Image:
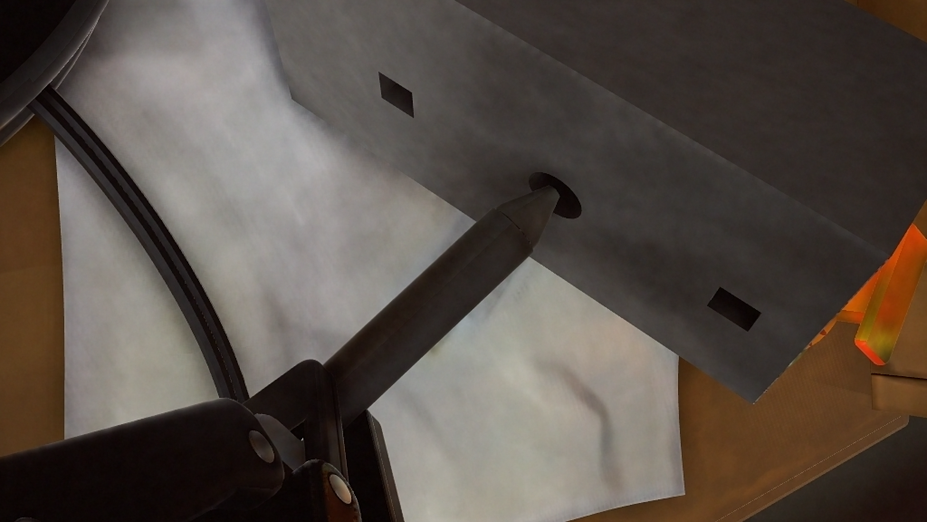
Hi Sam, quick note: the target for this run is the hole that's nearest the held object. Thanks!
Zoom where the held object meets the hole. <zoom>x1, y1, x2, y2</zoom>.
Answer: <zoom>430, 140, 680, 390</zoom>
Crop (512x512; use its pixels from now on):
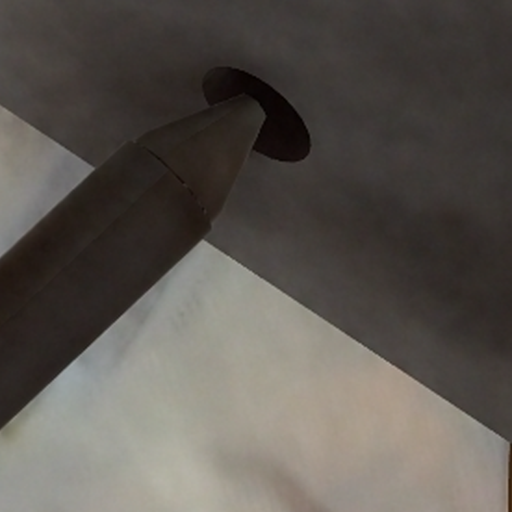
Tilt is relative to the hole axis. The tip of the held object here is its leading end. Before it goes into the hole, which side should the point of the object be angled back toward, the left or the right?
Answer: It should be angled back toward the left.
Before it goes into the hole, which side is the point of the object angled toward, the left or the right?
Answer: It's angled toward the right.
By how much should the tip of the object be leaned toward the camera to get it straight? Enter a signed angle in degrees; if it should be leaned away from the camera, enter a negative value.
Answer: -13°
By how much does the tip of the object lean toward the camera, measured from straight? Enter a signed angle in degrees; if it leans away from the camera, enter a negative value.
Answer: 13°
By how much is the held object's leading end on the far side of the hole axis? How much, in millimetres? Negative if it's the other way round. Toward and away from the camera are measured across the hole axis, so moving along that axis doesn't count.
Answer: -5
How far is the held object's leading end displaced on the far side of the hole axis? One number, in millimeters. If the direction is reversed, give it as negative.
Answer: -5
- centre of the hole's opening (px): (255, 115)
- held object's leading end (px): (258, 102)
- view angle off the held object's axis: 75°
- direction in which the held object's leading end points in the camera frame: [0.72, -0.67, 0.14]
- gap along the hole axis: 2 mm
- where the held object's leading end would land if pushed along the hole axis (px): (266, 91)
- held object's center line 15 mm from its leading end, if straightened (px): (168, 209)
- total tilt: 14°
